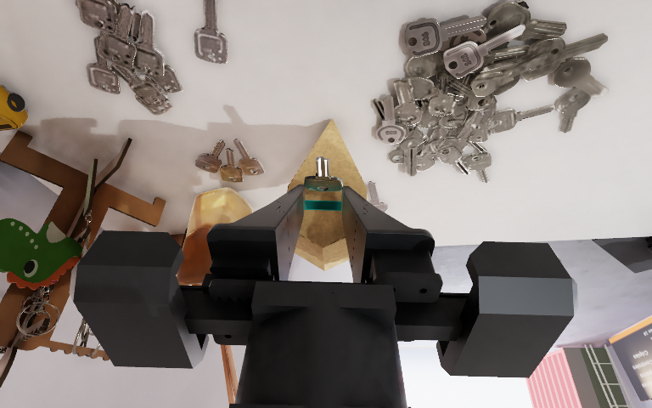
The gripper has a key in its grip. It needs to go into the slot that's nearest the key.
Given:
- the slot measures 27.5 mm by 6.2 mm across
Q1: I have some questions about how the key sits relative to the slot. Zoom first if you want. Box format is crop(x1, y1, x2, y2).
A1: crop(250, 100, 390, 240)
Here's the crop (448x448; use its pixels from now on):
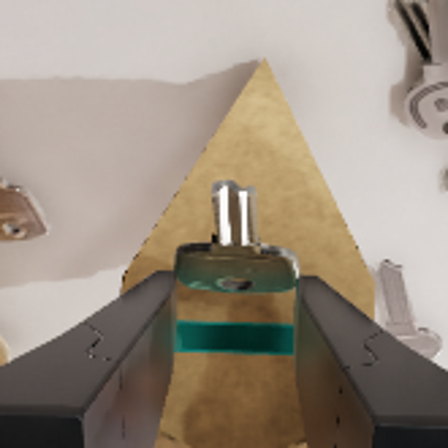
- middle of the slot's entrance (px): x=242, y=338
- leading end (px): x=238, y=289
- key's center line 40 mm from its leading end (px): x=230, y=203
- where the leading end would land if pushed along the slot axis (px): x=241, y=329

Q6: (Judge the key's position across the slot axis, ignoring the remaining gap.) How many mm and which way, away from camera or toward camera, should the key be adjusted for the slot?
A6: 2 mm toward the camera.

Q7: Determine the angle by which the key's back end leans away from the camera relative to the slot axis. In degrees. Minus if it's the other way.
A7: -16
